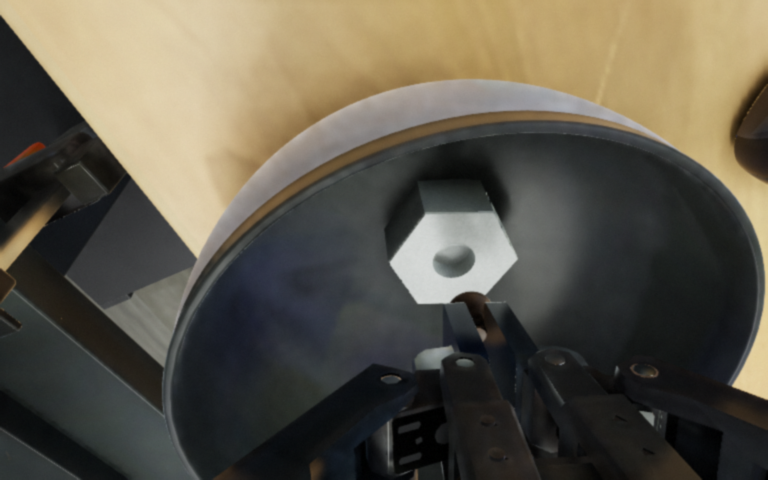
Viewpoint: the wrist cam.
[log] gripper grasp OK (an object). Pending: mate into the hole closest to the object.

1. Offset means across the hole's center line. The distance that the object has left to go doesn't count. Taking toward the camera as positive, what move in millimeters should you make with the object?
3.6 mm
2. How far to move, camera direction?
3.6 mm toward the camera.
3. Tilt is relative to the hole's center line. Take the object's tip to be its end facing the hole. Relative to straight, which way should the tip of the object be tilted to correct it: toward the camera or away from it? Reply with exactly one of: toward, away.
toward
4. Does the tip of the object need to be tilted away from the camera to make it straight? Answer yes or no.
no
